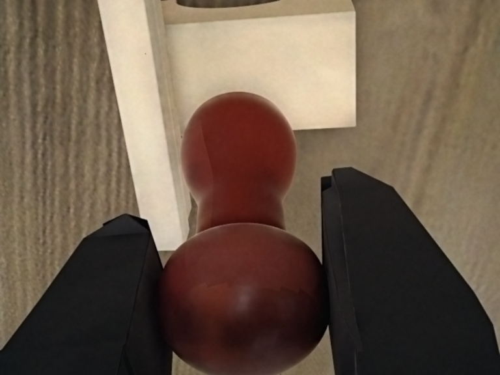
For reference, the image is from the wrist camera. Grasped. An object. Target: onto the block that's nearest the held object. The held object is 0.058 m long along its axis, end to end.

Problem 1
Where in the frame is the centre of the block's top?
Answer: (265, 77)
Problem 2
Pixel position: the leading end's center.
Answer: (238, 135)
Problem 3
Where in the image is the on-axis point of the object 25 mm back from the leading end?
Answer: (240, 209)
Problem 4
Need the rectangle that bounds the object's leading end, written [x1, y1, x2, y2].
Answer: [185, 89, 289, 176]
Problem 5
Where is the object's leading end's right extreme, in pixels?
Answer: (288, 140)
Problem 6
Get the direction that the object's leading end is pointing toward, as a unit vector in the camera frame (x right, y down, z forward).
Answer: [-0.03, -0.62, 0.78]
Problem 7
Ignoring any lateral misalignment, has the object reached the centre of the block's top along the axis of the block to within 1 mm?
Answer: No
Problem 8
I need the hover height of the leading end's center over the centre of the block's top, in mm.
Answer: 23.0
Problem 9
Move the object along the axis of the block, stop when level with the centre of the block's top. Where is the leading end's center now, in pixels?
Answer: (245, 97)
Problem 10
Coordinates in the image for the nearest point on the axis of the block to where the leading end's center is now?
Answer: (260, 113)
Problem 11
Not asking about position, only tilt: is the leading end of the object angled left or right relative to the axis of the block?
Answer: Left
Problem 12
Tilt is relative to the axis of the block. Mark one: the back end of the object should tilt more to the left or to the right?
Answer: left
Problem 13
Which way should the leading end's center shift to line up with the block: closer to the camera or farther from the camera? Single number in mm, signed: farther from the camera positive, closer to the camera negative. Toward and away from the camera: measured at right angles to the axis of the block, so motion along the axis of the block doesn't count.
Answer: -6.1
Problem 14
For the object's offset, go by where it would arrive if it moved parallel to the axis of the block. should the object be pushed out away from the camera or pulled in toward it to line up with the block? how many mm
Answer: pulled in toward the camera, 6.1 mm
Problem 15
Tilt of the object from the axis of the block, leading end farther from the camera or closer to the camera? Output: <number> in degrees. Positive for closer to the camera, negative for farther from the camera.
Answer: +8.2
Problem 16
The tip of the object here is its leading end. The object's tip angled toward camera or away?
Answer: toward
